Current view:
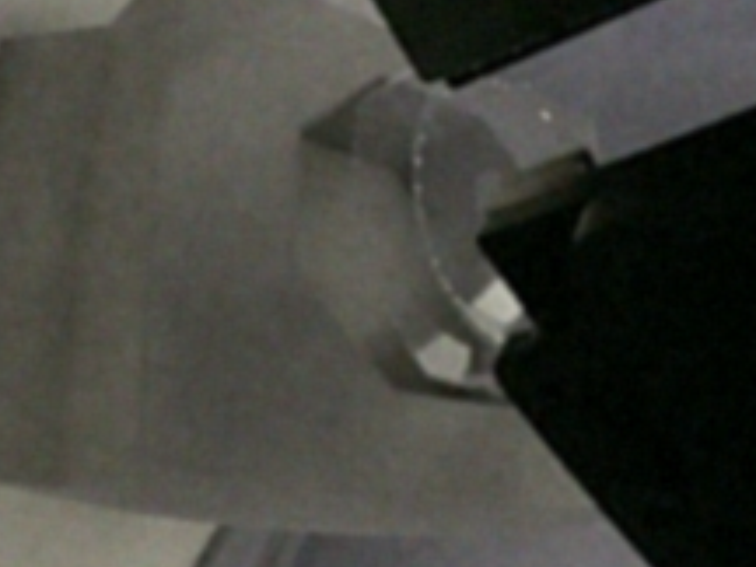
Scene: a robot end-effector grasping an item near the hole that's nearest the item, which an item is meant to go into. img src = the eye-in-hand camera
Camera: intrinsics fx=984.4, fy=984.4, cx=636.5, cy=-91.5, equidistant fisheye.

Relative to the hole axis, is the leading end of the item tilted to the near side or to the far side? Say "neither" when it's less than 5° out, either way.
neither
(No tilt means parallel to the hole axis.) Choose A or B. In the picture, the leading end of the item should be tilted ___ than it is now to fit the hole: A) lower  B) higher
A
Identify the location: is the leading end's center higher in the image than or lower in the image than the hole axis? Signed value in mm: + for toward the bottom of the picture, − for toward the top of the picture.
0.9
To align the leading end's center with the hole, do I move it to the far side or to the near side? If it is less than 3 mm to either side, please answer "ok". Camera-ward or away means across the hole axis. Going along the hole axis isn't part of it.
Far side
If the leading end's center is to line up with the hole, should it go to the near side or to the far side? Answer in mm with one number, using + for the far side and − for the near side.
14.8
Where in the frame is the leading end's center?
(474, 224)
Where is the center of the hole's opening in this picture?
(441, 237)
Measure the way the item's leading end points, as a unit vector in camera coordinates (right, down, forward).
[-0.84, 0.38, 0.37]
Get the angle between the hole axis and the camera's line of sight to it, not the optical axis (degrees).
46°
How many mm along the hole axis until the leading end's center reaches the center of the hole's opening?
23.2 mm
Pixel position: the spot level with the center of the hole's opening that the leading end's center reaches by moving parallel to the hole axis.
(398, 265)
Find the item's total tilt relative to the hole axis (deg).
11°
